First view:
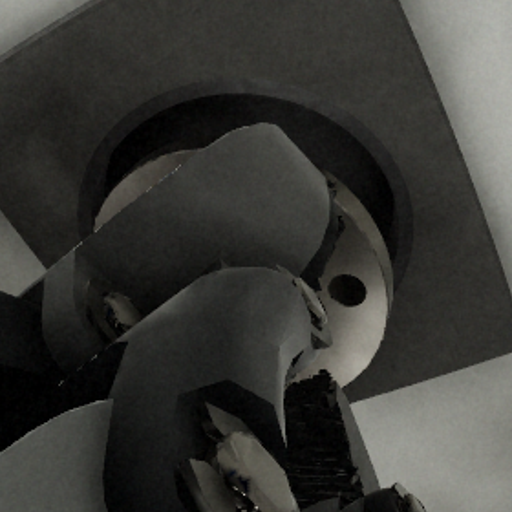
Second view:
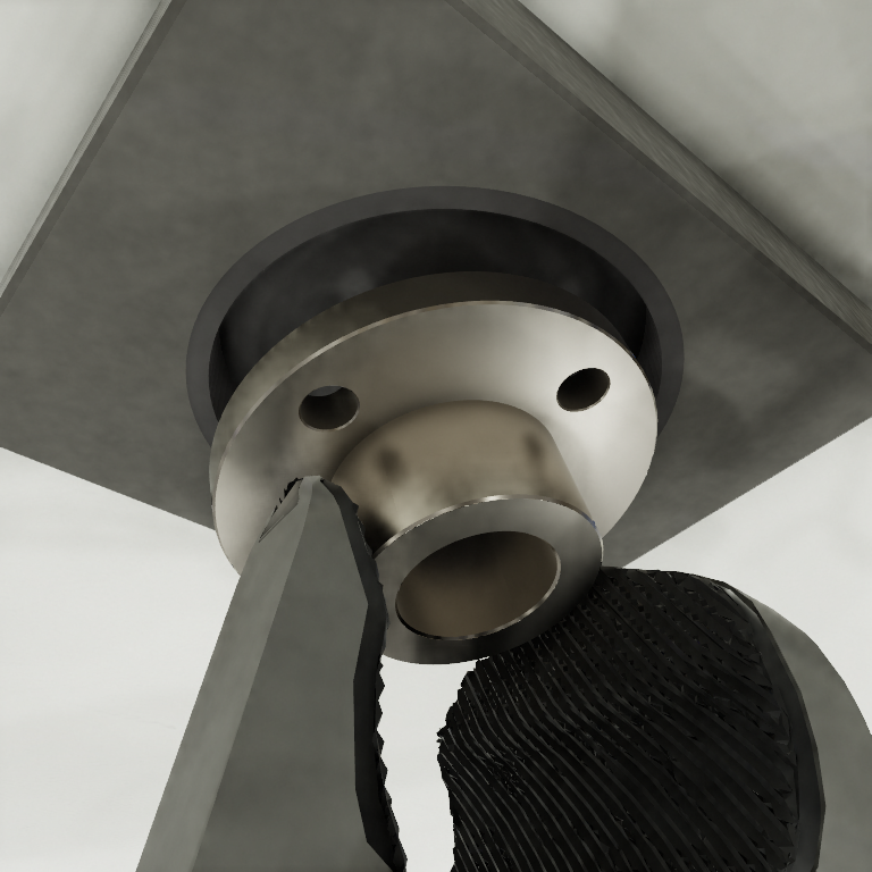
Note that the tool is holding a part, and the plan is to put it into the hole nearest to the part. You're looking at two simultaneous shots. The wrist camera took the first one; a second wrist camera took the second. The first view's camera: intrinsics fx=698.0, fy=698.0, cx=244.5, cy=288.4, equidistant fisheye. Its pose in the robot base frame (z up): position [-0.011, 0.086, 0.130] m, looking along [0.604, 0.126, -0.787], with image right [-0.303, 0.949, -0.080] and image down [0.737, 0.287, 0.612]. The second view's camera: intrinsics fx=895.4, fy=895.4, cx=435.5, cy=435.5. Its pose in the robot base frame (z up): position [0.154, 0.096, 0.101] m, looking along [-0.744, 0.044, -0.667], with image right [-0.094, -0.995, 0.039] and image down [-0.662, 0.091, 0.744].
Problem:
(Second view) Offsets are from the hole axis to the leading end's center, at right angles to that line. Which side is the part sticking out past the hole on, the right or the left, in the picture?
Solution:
left

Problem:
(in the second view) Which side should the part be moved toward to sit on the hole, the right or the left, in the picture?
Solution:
right

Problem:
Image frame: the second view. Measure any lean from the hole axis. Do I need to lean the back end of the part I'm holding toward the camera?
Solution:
No.

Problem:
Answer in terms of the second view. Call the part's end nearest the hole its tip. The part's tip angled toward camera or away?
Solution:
away

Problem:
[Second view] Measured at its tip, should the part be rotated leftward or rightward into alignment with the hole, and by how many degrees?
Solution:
Rightward, 12°

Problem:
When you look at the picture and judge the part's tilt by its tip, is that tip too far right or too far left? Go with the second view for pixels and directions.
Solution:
The tip is too far left.
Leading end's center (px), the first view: (241,274)
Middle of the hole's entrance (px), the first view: (242,238)
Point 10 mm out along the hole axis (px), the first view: (238,268)
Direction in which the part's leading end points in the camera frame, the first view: [0.29, -0.58, 0.76]
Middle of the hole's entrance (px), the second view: (436,399)
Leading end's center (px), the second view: (433,457)
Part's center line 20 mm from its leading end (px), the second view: (475,577)
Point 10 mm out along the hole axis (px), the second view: (439,454)
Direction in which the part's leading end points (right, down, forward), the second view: [-0.24, -0.67, 0.70]
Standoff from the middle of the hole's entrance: 10.8 mm
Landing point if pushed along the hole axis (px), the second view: (430,397)
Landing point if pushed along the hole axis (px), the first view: (246,242)

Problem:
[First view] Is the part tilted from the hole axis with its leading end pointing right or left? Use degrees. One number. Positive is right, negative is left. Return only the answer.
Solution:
12

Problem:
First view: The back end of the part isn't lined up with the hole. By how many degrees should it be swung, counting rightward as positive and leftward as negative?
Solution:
+12°
